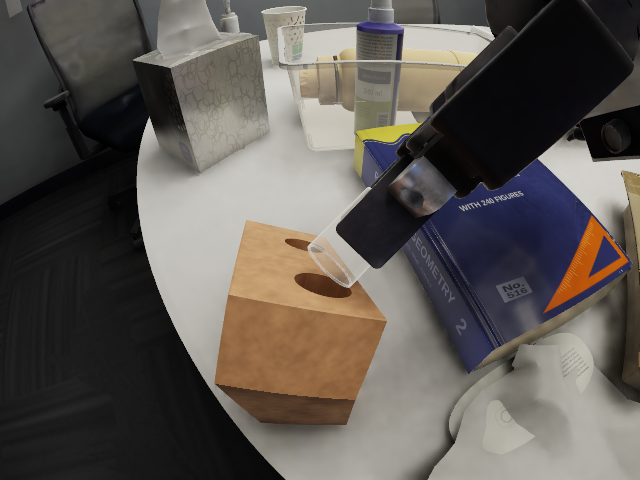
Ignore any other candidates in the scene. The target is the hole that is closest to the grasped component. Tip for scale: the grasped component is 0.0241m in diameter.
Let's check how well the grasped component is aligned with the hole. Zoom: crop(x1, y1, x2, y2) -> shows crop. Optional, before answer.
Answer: crop(290, 220, 390, 320)
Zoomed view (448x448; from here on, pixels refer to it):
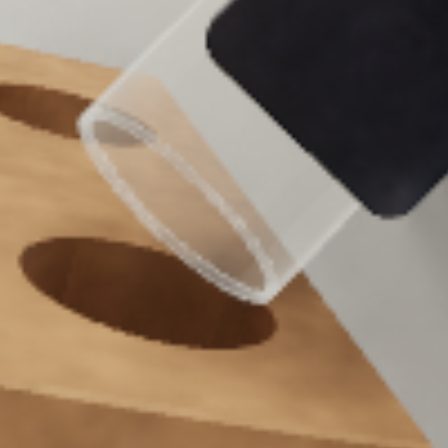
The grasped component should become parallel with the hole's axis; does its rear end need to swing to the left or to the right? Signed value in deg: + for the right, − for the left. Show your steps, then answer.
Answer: Leading end at (176, 207)
10 mm back along its center line: (252, 130)
If it were straight, that would be at (206, 104)
The difference has a component of 51.8 px to the right
At about 11.14 px/mm, that's 51.8 / 11.14 = 4.6 mm
Its rear end leans asin(4.6 / 10) = 27° that way, so its leading end points to the left
Answer: -27
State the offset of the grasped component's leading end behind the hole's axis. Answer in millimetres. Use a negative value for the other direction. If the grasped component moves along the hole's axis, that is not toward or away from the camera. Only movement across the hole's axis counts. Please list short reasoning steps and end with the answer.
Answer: Leading end at (176, 207), hole at (148, 289)
Gap along the axis ≈ 8.4 mm
Pushed straight in, it lands at (152, 290)
Its miss has a component of 0.5 px away from the viewer
Scale that way ≈ 3.57 px/mm
Offset = 0.5 / 3.57 = 0.1 mm
Answer: 0.1
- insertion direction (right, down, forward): [-0.26, 0.94, 0.21]
